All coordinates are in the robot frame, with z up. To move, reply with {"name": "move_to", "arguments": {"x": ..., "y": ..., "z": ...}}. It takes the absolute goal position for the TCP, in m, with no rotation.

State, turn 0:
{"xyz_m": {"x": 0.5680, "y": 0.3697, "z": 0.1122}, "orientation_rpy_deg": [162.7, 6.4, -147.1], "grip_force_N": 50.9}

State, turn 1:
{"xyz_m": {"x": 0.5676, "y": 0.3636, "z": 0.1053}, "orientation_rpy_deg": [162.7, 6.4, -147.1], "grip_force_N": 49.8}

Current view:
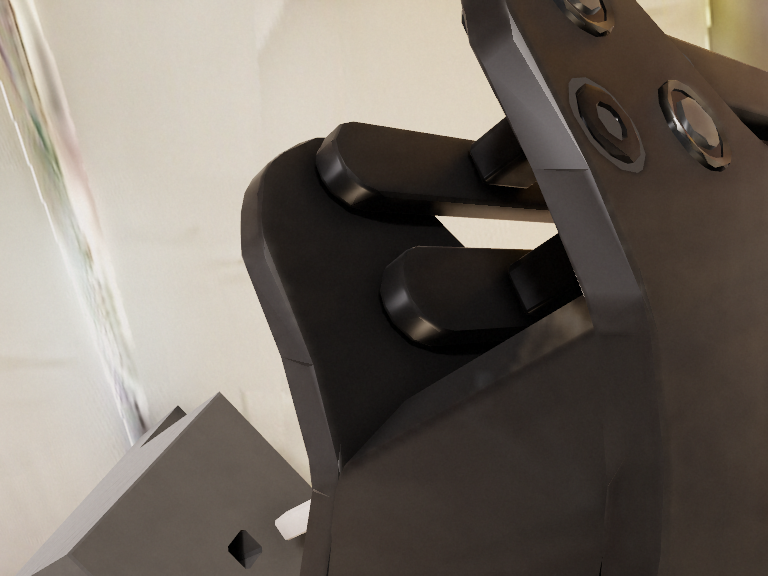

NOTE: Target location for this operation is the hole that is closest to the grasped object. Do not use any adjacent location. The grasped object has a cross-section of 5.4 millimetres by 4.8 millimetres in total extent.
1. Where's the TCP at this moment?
{"x": 0.5676, "y": 0.3636, "z": 0.1053}

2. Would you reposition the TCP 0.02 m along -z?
{"name": "move_to", "arguments": {"x": 0.5676, "y": 0.3636, "z": 0.0853}}
